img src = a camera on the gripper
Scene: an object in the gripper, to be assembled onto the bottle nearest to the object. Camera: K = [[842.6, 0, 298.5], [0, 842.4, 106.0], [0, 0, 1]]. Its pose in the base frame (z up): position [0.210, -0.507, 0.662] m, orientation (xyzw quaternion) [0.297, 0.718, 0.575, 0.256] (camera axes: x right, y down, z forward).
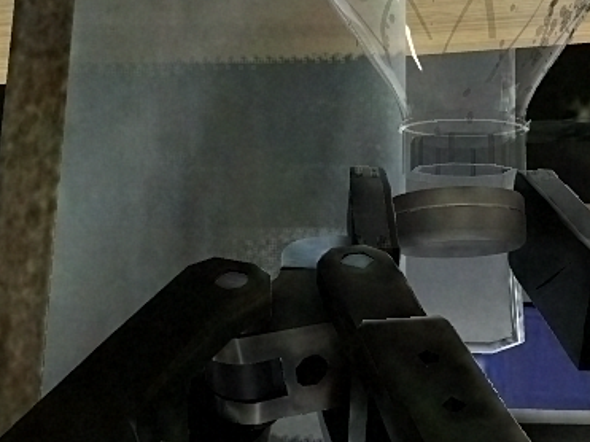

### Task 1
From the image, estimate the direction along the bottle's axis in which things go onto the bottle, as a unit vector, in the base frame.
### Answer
[0.00, 0.00, -1.00]

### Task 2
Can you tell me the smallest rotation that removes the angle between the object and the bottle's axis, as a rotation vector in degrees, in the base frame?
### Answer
[-2, 6, 0]

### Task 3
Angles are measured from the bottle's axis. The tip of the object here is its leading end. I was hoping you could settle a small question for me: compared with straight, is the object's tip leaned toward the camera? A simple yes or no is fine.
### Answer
No

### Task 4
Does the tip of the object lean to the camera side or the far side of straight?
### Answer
It leans to the far side, by 5°.

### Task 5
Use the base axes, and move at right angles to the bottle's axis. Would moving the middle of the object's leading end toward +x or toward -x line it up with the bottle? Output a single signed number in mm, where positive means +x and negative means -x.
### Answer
0

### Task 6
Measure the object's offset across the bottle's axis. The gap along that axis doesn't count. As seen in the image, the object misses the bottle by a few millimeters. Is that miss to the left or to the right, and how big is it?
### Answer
To the left, 2 mm

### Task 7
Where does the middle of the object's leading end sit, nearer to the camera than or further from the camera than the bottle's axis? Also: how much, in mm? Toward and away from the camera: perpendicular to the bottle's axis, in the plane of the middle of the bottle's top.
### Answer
Hard to tell from this view: probably between 7 mm nearer and 3 mm further. A closer look or another angle would help.

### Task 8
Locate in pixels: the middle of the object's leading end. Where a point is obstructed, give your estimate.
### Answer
(453,200)

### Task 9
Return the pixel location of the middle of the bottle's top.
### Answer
(463,170)

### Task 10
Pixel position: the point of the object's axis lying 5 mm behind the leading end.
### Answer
(455,226)

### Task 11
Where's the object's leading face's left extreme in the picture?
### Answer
(385,203)

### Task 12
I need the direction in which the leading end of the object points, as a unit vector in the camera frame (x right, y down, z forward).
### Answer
[-0.01, -0.95, 0.31]

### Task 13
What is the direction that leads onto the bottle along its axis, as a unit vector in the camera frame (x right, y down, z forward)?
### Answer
[0.03, -0.98, 0.21]

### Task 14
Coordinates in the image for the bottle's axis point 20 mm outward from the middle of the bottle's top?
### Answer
(464,273)

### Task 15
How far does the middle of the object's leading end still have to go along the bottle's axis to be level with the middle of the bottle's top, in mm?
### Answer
6 mm

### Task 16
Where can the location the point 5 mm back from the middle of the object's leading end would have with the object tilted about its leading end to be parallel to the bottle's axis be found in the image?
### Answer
(453,226)

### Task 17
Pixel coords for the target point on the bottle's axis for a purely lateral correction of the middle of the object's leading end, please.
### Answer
(463,201)

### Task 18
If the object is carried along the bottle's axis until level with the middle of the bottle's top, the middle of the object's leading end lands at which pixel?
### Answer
(453,169)
